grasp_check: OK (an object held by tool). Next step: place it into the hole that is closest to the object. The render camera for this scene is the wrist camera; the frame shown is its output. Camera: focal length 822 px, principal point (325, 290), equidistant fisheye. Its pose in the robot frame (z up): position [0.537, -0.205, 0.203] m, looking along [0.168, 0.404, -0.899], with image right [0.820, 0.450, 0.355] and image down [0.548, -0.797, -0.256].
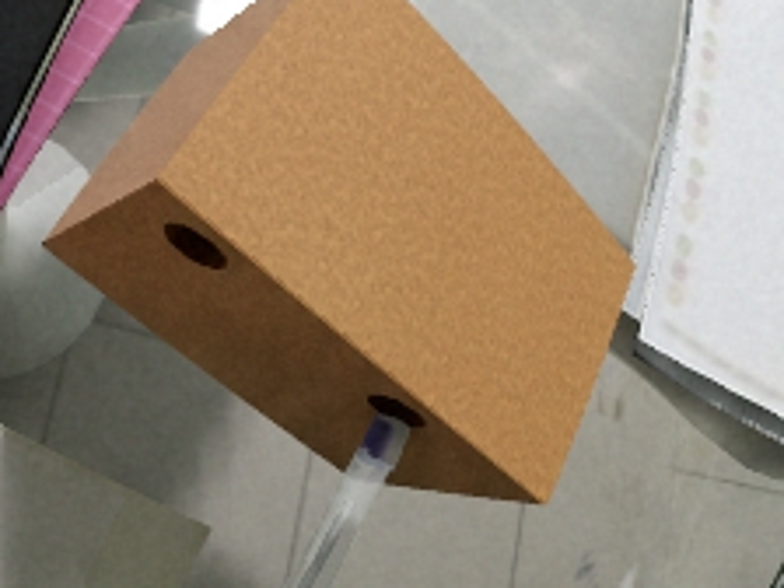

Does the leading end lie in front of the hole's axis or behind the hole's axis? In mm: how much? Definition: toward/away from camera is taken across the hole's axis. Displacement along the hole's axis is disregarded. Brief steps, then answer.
Leading end at (392, 421), hole at (396, 411)
Gap along the axis ≈ 0.0 mm
Pushed straight in, it lands at (392, 421)
Its miss has a component of 10.8 px away from the viewer
Scale that way ≈ 1.63 px/mm
Offset = 10.8 / 1.63 = 6.6 mm
=> 6.6 mm behind

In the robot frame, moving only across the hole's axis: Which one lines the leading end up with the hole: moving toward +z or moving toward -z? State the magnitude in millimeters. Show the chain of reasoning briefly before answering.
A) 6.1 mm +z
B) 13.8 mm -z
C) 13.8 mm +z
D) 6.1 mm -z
Move to the right ≈ -0.2 mm, along [0.94, 0.00, 0.33]
Move away from the viewer ≈ -6.6 mm, along [0.33, 0.00, -0.94]
z: -0.2 × 0.33 + -6.6 × -0.94 = 6.1 mm
=> A

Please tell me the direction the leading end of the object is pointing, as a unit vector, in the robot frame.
[0.01, 1.00, -0.01]

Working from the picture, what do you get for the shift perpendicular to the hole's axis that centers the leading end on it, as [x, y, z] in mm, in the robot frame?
[-2.4, 0.0, 6.2]

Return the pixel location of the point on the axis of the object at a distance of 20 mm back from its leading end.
(347, 511)

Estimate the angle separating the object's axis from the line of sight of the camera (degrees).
71

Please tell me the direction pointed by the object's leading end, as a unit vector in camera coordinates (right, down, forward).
[0.45, -0.79, 0.42]

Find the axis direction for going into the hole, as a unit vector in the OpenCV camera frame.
[0.45, -0.80, 0.40]
